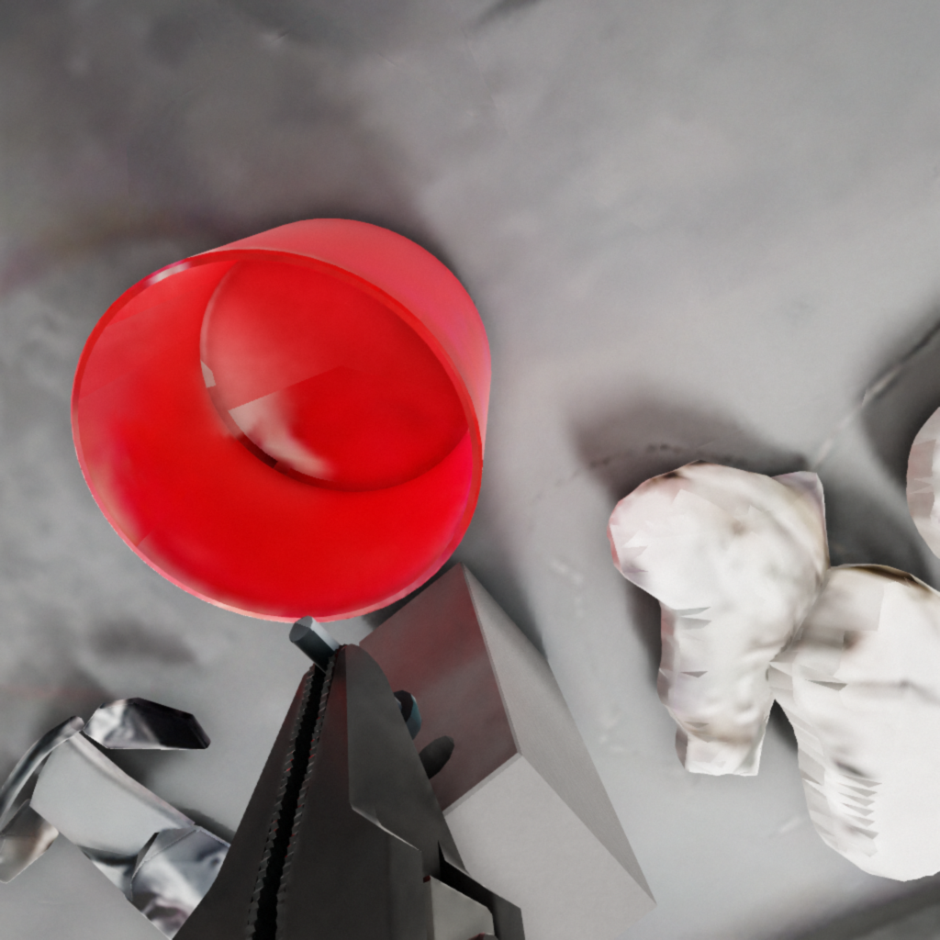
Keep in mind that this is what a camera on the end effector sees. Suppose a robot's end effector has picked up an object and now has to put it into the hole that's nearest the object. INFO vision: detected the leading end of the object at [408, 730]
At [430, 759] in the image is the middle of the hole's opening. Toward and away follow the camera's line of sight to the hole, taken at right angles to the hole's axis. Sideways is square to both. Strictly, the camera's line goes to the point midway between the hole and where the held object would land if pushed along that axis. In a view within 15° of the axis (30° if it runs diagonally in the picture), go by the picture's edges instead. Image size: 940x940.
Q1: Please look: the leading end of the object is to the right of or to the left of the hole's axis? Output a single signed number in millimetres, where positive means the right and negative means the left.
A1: 0
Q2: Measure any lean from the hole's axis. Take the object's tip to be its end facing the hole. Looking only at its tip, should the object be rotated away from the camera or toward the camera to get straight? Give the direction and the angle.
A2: Toward the camera, 11°
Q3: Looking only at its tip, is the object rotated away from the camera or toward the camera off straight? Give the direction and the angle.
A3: Away from the camera, 11°
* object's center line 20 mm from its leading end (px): [308, 635]
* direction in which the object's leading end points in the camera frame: [0.58, 0.70, 0.41]
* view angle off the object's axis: 57°
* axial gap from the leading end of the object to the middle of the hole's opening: 5 mm
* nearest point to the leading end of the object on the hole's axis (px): [405, 732]
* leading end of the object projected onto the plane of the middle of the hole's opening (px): [433, 757]
